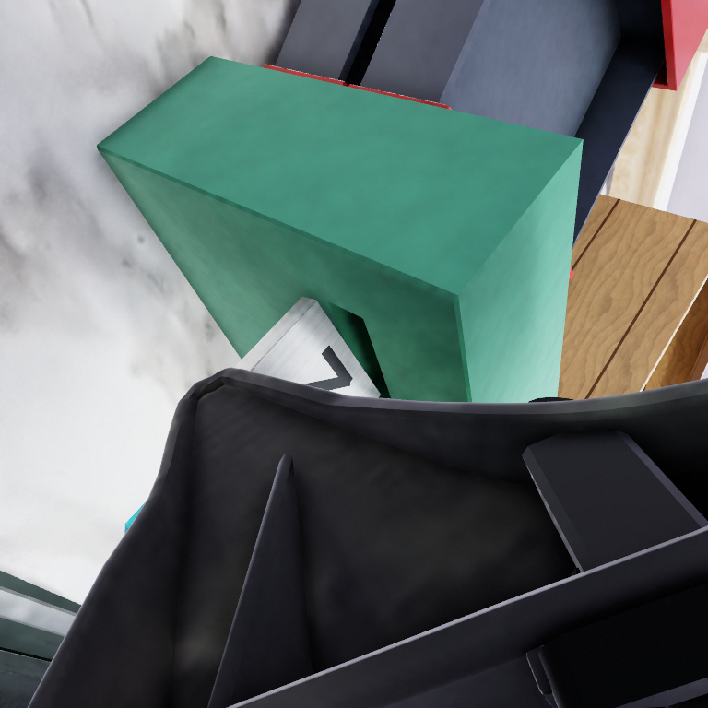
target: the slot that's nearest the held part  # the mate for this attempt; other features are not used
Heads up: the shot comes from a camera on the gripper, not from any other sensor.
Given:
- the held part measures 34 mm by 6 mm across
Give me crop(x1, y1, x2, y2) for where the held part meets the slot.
crop(220, 250, 450, 480)
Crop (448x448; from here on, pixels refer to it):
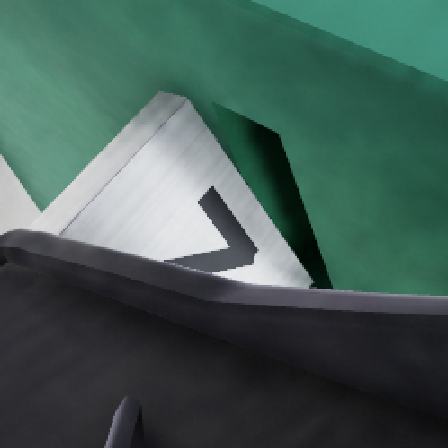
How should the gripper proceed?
Roll the held part 19° clockwise, as seen from its back end. Move the held part 5.4 mm right and 2.0 mm toward the camera. Then slide it straight in.
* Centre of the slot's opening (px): (280, 211)
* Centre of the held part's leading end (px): (241, 190)
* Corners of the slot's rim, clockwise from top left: (210, 100), (278, 133), (339, 305), (281, 272)
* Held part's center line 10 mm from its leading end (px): (191, 247)
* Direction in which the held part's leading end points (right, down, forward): [0.62, -0.71, 0.34]
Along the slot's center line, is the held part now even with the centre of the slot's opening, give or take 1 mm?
Yes
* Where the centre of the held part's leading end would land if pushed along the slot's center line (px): (244, 187)
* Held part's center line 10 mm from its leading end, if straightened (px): (191, 248)
